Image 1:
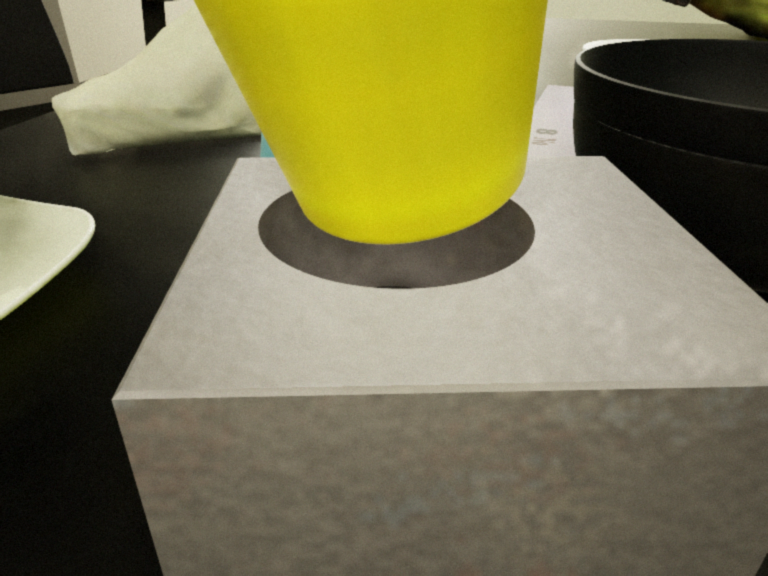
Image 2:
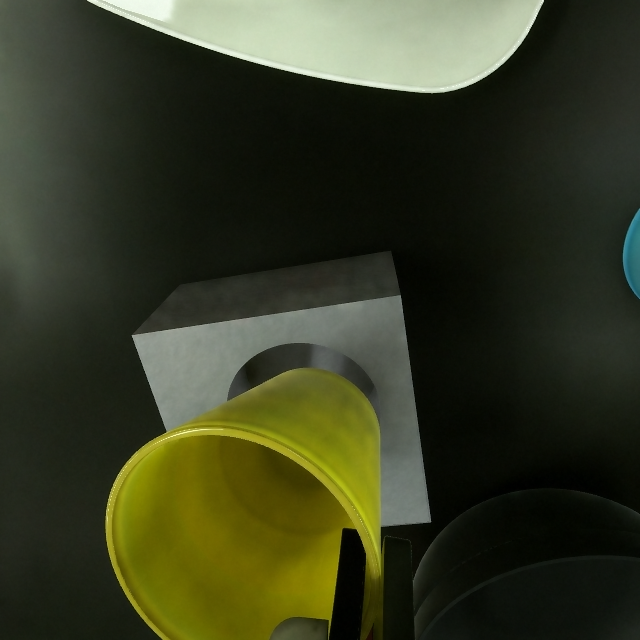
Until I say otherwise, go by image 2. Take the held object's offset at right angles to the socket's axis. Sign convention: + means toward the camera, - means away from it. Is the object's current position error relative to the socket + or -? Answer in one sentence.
The error is -.

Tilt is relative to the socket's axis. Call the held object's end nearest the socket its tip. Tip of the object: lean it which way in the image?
Left

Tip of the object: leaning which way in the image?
Right

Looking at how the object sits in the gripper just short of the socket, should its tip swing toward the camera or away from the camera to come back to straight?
Its tip should swing 8° toward the camera.

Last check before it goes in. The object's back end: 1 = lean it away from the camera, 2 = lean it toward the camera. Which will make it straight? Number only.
1

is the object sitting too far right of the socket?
yes

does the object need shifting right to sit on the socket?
no
